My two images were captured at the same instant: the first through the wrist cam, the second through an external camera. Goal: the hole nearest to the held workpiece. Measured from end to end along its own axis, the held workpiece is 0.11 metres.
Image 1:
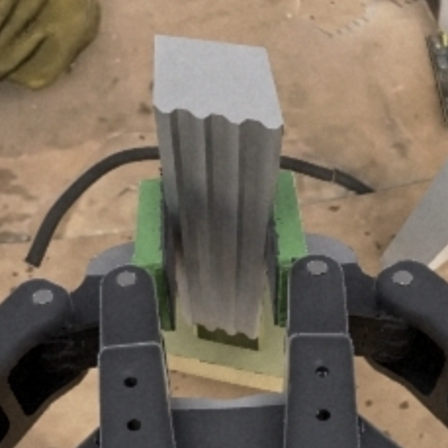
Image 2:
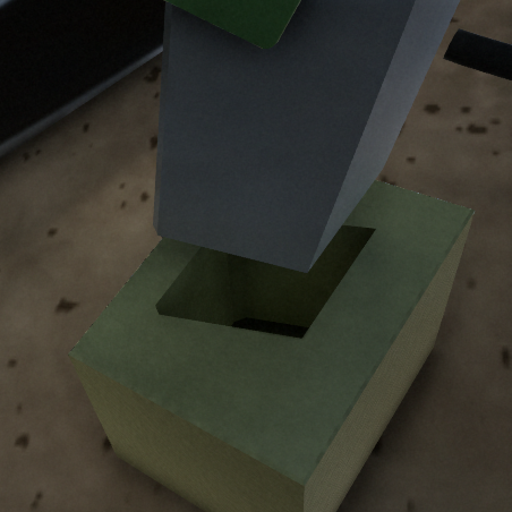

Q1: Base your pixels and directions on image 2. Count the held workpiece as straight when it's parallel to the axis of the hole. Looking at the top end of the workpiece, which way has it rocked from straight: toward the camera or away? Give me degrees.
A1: Toward the camera, 4°

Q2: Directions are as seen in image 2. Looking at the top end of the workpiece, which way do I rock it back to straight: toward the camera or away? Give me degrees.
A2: Away from the camera, 4°

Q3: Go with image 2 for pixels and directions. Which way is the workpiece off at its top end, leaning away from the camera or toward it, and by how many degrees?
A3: Toward the camera, 4°

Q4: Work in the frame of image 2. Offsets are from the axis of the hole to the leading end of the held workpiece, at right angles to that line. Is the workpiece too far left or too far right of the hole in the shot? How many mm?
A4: Right, 1.4 mm

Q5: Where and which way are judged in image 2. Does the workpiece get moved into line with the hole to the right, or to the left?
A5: left

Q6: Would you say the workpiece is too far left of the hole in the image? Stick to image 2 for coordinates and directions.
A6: No

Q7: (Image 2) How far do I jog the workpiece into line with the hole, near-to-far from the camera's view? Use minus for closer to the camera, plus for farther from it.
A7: -3.4 mm

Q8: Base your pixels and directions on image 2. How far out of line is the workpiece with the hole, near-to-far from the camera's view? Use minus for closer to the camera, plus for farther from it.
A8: +3.4 mm

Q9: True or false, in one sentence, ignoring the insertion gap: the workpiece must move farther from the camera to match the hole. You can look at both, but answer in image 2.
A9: False, it must not move farther from the camera.

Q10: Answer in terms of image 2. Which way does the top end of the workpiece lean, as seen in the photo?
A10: Right

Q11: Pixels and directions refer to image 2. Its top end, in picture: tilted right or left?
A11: right
